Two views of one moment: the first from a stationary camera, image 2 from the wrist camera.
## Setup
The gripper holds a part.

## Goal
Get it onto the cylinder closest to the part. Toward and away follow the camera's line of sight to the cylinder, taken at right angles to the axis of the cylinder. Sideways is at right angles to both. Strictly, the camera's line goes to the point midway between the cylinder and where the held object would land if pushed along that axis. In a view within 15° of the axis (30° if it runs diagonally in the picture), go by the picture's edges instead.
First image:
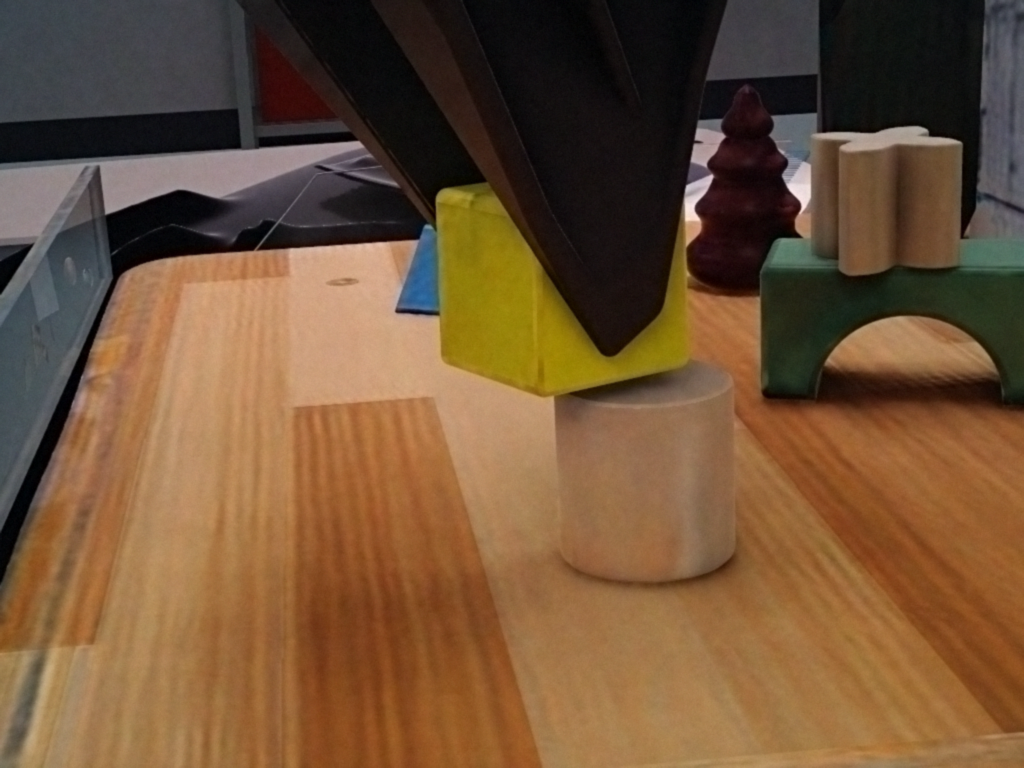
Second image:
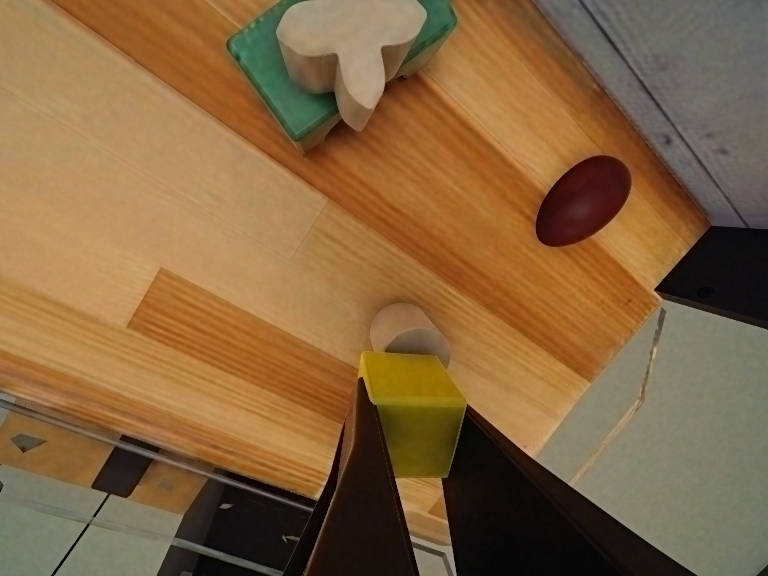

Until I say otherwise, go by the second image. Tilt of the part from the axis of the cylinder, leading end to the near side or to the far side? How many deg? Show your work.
Leading end at [393, 386]
20 mm back along its center line: [405, 422]
If it were straight, that would be at [406, 422]
The difference has a component of 1.0 px to the near side
At about 2.5 px/mm, that's 1.0 / 2.5 = 0.4 mm
Its back end leans asin(0.4 / 20) = 1° that way, so its leading end points to the far side
Answer: 1° to the far side
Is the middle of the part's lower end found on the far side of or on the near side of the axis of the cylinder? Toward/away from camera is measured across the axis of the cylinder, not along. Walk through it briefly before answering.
The second image: leading end at [393, 386], cylinder at [416, 361]
The first image: leading end at [563, 366], cylinder at [643, 378]
Let g be the gap along the axis, d the offset away from the second image's camera, and s the offset to the right in the second image
s ≈ -12.0 mm
In the second image it looks 3.9 mm out along the axis: 0.56 g + 0.83 d + 0.07 s = 3.9
In the first image it looks 2.2 mm out along the axis: 0.96 g - 0.26 d - 0.1 s = 2.2
Solving: g = 2.2 mm, d = 4.2 mm
Answer: Far side
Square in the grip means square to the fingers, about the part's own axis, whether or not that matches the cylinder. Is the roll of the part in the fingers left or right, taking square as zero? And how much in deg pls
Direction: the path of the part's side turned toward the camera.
5° left
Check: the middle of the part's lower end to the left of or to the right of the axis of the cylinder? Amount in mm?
12.0 mm left
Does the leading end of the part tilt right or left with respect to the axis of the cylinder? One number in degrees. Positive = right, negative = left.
1
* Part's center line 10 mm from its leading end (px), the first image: [561, 305]
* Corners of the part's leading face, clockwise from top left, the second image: [361, 349], [436, 354], [422, 419], [351, 418]
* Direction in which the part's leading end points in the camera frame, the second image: [-0.16, -0.26, 0.95]
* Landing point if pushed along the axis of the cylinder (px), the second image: [392, 383]
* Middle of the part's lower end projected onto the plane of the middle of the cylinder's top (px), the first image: [564, 379]
